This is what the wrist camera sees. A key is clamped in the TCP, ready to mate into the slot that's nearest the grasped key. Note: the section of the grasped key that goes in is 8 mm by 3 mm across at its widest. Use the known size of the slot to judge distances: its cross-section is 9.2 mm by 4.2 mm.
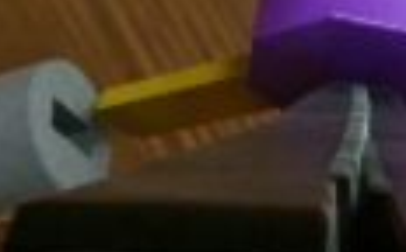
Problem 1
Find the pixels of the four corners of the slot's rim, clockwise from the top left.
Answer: [52, 95], [94, 130], [91, 160], [49, 125]

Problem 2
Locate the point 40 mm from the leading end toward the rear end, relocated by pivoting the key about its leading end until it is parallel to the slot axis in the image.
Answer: [405, 37]

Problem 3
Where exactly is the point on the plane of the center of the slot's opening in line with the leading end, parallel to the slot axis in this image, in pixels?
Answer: [94, 122]

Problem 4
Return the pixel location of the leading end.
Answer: [107, 118]

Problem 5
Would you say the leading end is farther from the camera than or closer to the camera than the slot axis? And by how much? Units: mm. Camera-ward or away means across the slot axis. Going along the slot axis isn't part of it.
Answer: farther, 5.5 mm

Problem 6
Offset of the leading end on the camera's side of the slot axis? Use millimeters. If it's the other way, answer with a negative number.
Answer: -5.5

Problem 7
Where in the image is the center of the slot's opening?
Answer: [72, 128]

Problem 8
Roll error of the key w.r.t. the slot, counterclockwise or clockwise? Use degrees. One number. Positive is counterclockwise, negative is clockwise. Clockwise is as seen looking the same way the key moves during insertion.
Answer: -1.8

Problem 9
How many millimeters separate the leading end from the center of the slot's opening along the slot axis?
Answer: 1.9 mm

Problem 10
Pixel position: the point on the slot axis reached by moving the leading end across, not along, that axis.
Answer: [85, 124]

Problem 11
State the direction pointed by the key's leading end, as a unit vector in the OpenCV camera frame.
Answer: [-0.72, 0.26, 0.65]

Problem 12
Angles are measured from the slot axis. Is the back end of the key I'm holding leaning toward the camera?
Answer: Yes.

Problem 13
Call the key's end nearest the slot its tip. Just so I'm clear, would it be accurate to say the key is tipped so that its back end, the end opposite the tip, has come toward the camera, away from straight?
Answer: Yes

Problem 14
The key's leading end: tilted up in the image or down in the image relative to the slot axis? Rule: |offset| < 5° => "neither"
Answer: neither

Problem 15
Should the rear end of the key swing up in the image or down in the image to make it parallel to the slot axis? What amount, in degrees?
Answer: up, 1.2°

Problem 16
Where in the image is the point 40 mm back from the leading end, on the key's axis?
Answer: [367, 55]
